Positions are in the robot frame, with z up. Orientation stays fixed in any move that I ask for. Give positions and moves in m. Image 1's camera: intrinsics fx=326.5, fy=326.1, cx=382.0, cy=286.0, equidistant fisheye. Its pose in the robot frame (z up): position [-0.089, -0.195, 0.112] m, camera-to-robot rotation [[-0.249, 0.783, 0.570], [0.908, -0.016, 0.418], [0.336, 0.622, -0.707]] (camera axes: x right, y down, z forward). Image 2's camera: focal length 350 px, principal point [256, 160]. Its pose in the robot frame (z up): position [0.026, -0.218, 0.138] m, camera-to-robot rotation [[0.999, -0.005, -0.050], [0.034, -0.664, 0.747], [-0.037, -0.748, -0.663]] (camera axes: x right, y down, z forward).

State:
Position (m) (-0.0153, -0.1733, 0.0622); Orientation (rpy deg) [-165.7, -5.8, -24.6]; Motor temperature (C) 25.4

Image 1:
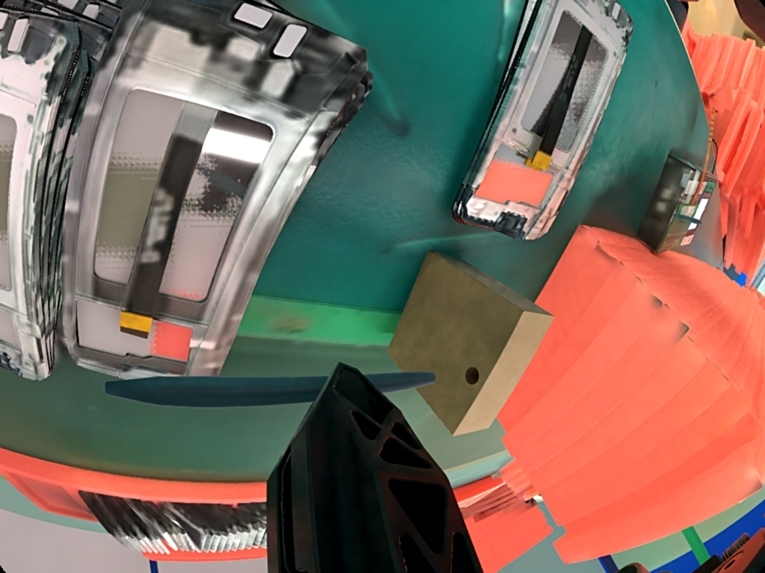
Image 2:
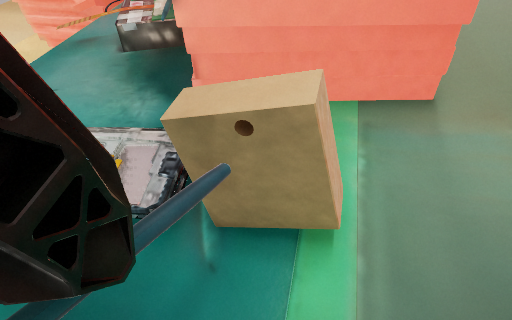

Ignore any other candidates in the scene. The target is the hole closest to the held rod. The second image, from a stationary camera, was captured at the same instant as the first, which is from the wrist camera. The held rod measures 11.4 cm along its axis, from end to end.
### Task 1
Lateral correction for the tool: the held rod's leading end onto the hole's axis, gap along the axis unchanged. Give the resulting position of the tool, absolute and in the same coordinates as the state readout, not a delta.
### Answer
(-0.0155, -0.1733, 0.0623)
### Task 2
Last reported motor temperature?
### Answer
25.4 C
